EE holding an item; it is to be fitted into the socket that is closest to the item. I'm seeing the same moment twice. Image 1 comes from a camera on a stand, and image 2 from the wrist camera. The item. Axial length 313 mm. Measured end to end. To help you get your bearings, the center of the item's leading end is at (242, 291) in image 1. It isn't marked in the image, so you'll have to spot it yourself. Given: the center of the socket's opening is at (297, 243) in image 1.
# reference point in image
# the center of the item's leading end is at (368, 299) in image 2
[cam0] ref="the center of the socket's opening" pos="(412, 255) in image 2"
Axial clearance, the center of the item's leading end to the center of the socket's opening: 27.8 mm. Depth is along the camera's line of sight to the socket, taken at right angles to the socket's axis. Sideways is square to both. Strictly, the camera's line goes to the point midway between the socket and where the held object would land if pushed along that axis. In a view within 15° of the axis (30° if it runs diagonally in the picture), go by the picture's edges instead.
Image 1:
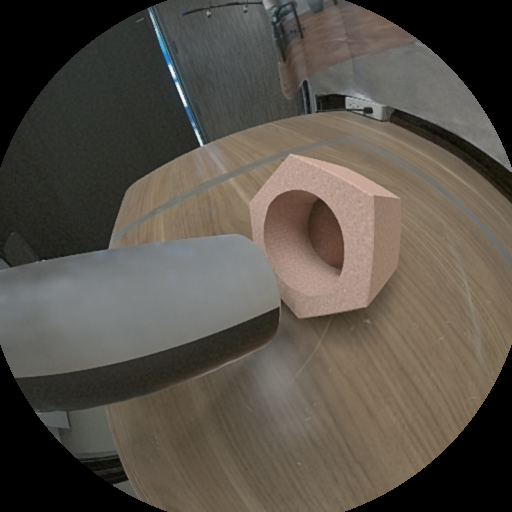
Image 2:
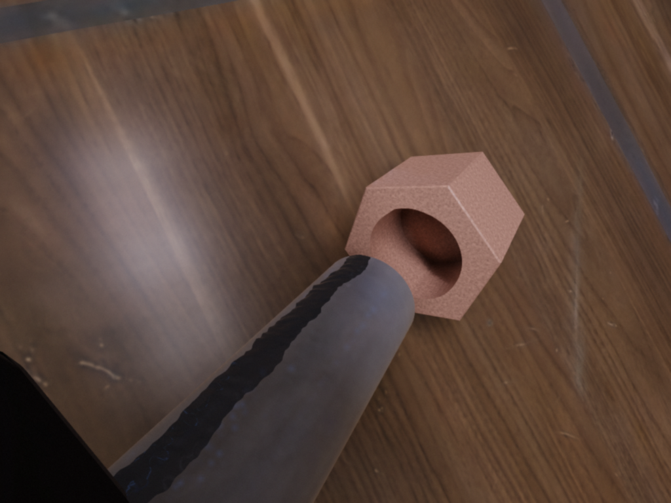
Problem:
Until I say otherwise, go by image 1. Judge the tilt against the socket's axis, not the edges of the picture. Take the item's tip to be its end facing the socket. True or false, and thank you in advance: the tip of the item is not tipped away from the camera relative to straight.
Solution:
False

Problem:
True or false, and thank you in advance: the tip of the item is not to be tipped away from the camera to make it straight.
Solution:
True
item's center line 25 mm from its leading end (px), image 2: (344, 330)

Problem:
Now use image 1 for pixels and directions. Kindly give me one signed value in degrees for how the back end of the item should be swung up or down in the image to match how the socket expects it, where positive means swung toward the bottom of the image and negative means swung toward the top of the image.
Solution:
+4.1°

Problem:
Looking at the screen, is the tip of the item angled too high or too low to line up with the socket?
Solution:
Too low
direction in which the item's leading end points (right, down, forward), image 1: [0.77, -0.14, 0.62]
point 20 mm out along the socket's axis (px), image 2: (395, 275)

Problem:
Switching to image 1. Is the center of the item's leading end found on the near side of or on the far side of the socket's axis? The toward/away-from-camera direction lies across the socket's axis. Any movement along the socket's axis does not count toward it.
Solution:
far side
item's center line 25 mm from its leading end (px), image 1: (182, 308)
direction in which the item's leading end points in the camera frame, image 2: [0.46, -0.39, 0.80]
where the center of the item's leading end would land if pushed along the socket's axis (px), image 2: (393, 270)
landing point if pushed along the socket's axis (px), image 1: (290, 272)

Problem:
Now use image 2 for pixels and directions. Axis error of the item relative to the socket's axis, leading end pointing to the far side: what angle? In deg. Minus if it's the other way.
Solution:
6.5

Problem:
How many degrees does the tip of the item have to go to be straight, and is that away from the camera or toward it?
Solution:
6.5°, toward the camera
